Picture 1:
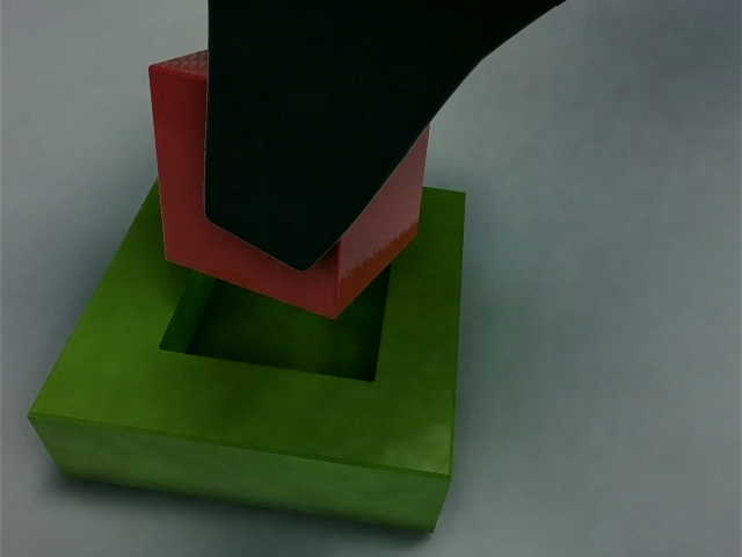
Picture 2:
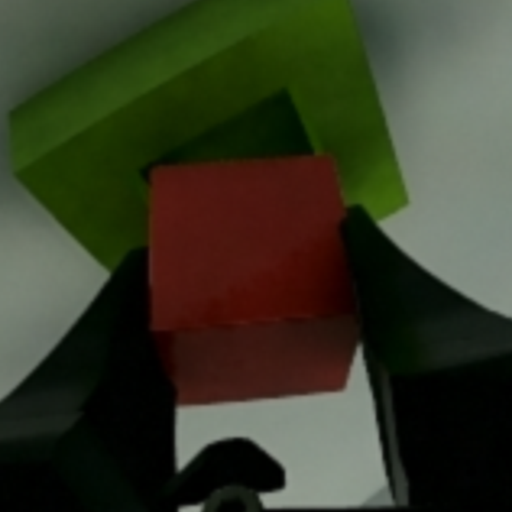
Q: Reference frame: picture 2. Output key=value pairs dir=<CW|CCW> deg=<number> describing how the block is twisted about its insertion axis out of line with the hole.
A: dir=CW deg=20
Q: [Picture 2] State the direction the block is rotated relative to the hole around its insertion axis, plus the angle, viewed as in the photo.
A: clockwise, 20°
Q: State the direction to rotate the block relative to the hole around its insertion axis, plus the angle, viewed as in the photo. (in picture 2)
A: counterclockwise, 20°
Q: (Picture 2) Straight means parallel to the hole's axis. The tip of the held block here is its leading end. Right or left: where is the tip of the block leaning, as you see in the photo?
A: right
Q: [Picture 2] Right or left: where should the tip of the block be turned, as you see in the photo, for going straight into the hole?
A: left
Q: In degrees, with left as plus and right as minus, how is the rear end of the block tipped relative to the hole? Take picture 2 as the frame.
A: +16°
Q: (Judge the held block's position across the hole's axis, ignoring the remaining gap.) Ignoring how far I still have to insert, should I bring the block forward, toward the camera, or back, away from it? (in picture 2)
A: I should bring it back.
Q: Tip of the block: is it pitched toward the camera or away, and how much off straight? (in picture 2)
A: Toward, 3°
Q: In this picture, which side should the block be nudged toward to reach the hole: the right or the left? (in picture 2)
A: It should be nudged toward the right.
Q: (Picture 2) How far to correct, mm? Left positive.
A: -2.9 mm
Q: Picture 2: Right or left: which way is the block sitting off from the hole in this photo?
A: left
